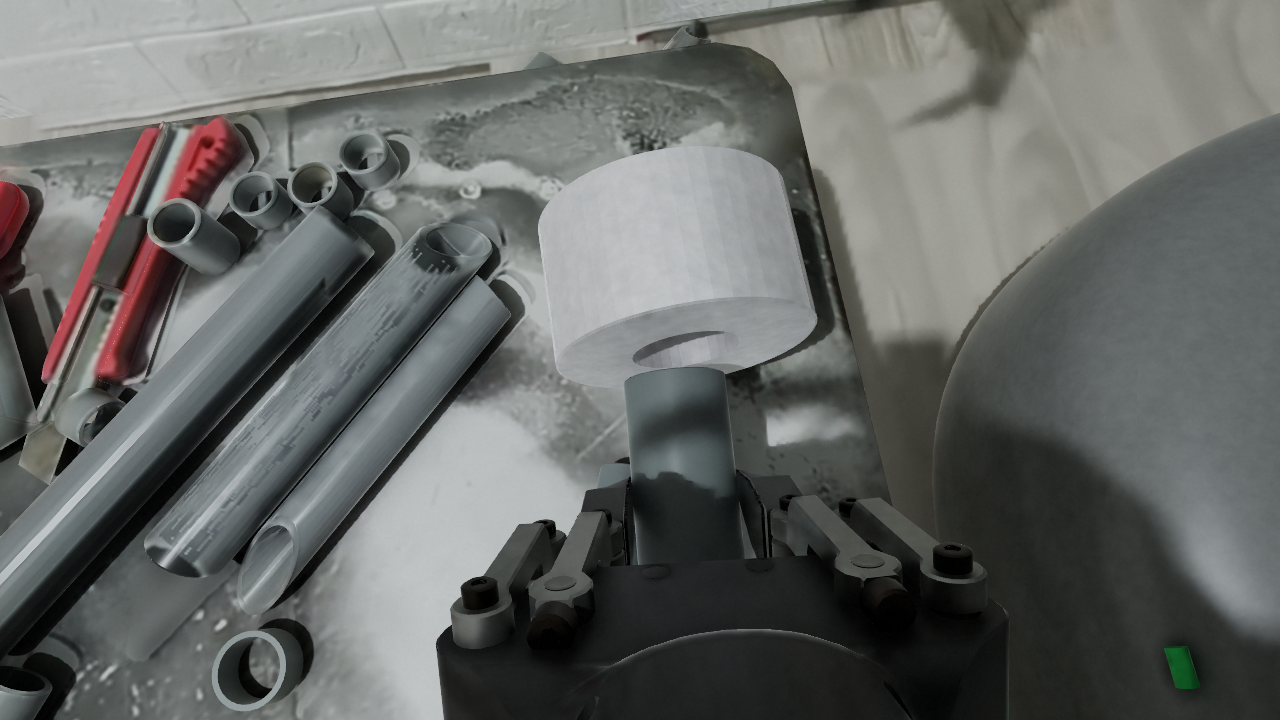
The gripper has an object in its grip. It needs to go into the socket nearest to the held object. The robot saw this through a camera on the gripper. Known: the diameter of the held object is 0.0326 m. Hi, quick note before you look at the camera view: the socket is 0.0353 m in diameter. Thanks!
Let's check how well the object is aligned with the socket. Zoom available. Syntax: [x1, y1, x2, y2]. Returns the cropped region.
[520, 230, 880, 590]
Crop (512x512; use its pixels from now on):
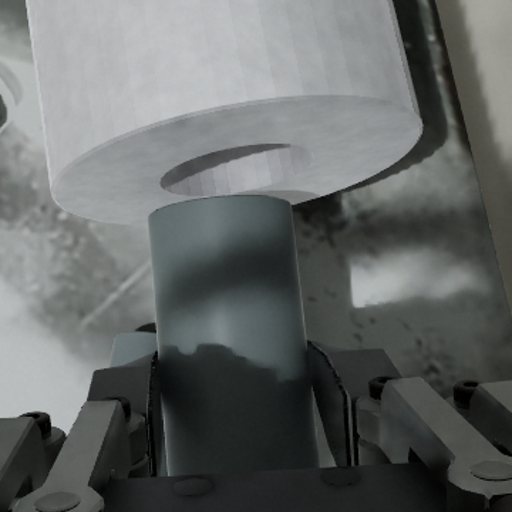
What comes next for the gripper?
Tilt the object's tail end 5 degrees right and 3 degrees towards the camera, pivoting on its leading end. Shift the object 5.6 mm right and 2.1 mm towards the camera. Then guide it straight in.
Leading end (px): [219, 211]
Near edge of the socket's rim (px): [233, 147]
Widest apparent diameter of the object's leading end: 144 px
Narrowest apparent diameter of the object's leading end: 29 px
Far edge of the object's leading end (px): [222, 224]
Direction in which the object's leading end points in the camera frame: [-0.08, -0.97, 0.23]
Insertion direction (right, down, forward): [-0.16, -0.95, 0.29]
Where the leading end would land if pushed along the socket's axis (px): [213, 178]
